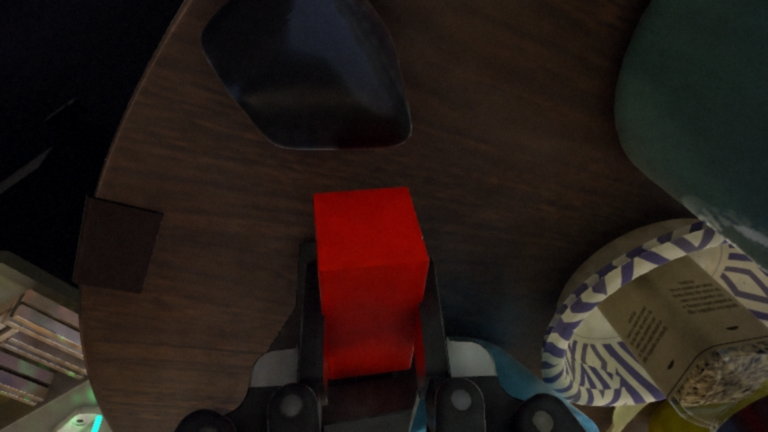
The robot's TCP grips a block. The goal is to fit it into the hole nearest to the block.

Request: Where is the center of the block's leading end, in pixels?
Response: [364, 337]
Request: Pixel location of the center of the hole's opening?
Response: [352, 345]
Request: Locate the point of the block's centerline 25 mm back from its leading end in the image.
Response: [365, 297]
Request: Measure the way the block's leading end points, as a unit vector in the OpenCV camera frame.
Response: [-0.04, 0.71, 0.70]
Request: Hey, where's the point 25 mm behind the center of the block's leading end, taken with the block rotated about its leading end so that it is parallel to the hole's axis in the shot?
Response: [366, 291]
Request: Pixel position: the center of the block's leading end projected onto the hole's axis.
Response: [352, 337]
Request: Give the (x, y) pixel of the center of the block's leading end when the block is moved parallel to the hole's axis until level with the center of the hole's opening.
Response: [364, 345]
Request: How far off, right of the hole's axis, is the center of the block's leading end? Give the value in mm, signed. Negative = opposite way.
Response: 4.5
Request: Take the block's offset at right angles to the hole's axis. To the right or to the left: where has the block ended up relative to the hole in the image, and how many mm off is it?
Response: To the right, 4.5 mm
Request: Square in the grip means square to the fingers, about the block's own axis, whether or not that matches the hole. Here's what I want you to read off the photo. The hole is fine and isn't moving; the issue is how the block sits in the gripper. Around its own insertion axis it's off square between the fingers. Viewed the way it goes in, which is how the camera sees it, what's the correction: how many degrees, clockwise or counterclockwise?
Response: 6 degrees clockwise
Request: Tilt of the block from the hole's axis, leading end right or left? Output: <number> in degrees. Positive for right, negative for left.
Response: 1
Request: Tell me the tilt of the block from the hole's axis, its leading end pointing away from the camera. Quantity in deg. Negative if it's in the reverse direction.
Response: 6
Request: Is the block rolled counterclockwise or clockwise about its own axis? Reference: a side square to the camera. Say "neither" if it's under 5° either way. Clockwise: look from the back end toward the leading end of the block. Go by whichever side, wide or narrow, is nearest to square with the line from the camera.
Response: Counterclockwise
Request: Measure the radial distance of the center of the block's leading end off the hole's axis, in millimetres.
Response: 4.5 mm
